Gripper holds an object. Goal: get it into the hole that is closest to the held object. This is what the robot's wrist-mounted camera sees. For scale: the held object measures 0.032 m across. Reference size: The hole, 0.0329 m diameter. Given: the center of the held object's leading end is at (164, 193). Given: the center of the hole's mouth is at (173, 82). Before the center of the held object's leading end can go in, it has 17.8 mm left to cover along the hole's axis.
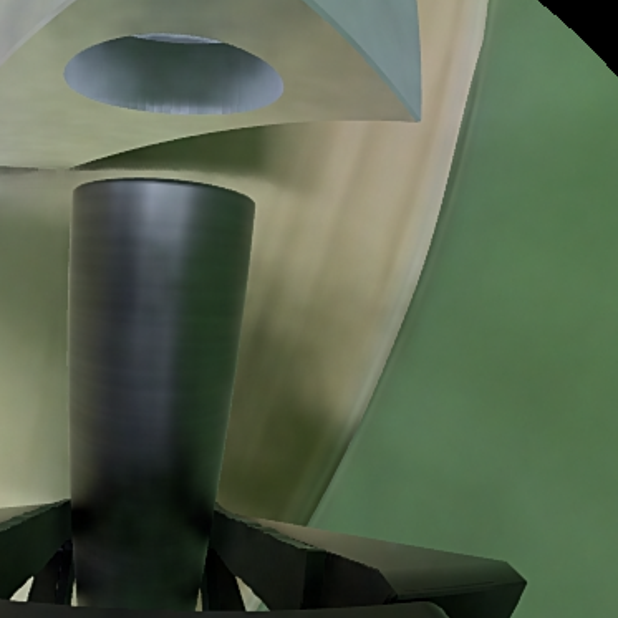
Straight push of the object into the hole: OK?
Not yet. Shift the object 11.3 mm toward the camera. Then guide it straight in.
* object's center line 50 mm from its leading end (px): (146, 446)
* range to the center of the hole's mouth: 7.4 cm
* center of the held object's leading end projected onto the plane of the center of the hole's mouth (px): (171, 105)
